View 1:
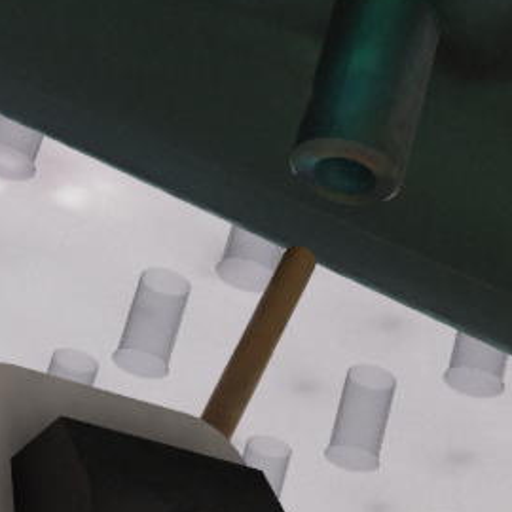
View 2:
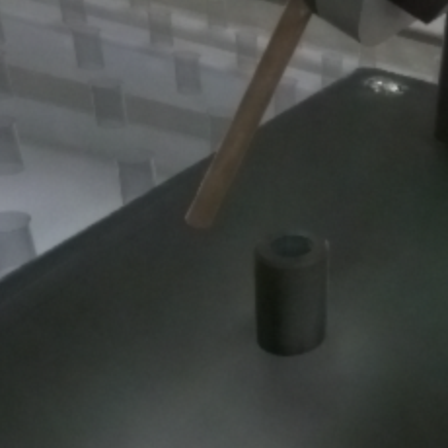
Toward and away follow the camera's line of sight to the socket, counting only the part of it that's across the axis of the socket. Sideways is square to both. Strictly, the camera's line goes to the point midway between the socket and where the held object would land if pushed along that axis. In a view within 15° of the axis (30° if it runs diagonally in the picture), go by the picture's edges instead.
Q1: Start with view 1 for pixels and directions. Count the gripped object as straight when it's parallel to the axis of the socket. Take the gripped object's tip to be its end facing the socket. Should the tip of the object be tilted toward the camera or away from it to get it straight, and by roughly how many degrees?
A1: Toward the camera, 21.3°
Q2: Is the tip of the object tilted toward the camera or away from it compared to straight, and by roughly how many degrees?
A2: Away from the camera, 21.3°
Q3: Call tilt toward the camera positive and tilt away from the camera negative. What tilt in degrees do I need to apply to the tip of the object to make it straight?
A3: +21.3°
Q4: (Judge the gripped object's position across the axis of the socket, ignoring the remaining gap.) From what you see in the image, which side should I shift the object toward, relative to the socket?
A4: The right
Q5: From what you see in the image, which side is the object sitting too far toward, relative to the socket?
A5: The left
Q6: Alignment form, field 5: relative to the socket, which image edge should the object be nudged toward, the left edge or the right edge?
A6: Right edge
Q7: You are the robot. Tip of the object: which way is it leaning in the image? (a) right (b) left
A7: a
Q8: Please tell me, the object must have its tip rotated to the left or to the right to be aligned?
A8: To the left.
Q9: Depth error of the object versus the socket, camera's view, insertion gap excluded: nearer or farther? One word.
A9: farther
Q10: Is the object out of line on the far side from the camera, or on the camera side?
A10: On the far side from the camera, 9.8 mm.
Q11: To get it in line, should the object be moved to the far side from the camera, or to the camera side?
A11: To the camera side, 9.8 mm.
